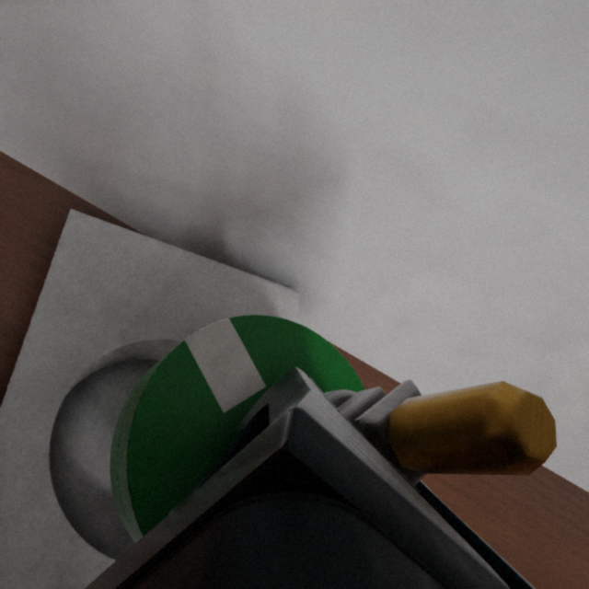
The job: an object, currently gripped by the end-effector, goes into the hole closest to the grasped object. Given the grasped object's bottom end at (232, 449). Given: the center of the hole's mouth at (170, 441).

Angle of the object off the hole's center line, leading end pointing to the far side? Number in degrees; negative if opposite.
8.9
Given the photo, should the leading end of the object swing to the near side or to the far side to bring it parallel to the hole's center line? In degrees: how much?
near side, 8.9°
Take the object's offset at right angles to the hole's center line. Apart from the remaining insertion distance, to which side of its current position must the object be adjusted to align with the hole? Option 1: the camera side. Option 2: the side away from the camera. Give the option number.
1
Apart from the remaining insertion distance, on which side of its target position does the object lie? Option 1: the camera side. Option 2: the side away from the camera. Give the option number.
2
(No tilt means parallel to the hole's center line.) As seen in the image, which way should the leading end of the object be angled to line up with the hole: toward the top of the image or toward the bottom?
bottom
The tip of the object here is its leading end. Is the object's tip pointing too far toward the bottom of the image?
No
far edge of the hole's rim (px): (255, 404)
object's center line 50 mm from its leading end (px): (313, 443)
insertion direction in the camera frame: [-0.55, 0.42, 0.72]
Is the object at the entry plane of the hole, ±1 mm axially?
no
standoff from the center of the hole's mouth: 2.52 cm
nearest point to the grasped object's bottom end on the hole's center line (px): (200, 425)
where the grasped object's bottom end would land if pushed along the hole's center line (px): (200, 462)
